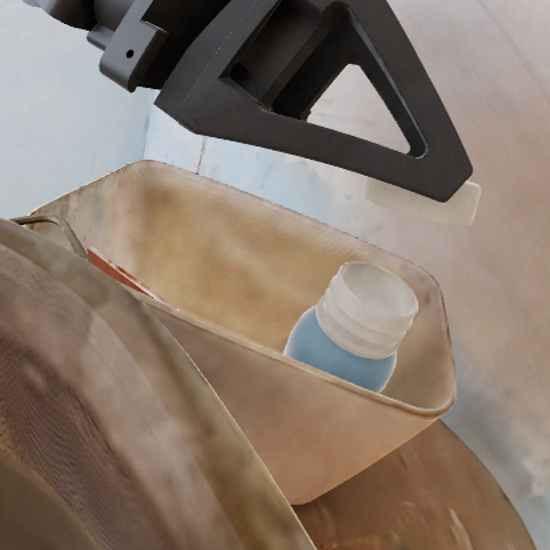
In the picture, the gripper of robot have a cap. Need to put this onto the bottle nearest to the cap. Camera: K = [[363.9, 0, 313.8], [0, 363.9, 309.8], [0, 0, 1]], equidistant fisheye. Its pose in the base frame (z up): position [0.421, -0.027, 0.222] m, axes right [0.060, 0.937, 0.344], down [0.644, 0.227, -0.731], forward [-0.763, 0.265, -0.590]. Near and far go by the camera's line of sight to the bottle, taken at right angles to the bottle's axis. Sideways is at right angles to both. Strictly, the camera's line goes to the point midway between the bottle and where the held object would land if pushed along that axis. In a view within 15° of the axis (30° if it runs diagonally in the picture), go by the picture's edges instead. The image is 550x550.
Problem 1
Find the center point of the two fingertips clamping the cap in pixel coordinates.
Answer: x=445, y=180
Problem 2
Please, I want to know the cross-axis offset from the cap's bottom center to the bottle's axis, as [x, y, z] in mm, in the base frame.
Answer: [5.8, -0.8, 0.0]
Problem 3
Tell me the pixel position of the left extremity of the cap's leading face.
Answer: x=364, y=194
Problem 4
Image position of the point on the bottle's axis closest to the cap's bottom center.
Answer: x=421, y=213
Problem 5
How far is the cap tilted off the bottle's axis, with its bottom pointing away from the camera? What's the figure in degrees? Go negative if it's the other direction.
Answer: -6.3
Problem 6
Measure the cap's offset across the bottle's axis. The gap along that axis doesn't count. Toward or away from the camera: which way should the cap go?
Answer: Toward the camera
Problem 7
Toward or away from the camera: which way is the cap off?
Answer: Away from the camera
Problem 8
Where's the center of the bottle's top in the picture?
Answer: x=380, y=286
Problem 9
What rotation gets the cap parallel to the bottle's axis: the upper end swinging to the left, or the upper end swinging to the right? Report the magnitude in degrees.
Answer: Right, 14.8°
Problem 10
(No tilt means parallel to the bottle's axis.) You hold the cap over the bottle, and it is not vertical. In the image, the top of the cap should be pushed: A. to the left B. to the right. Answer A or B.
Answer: B
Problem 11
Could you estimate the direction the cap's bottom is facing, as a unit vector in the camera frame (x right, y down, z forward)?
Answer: [-0.15, 0.88, 0.45]
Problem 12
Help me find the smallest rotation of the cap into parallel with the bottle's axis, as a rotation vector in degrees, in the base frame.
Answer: [-10, 12, 0]
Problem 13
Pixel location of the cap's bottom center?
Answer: x=418, y=207
